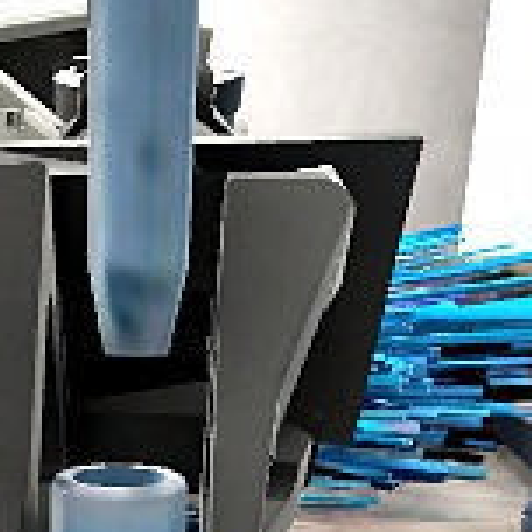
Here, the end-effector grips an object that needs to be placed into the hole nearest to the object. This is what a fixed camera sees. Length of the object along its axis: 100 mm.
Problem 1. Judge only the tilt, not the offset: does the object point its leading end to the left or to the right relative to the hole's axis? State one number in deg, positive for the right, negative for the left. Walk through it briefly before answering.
Leading end at (136, 354)
20 mm back along its center line: (141, 150)
If it were straight, that would be at (139, 150)
The difference has a component of 2.1 px to the right
At about 9.97 px/mm, that's 2.1 / 9.97 = 0.2 mm
Its top leans asin(0.2 / 20) = 1° that way, so its leading end points to the left
Answer: -1
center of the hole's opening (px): (118, 476)
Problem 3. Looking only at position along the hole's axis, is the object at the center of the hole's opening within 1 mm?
no
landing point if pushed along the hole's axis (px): (134, 473)
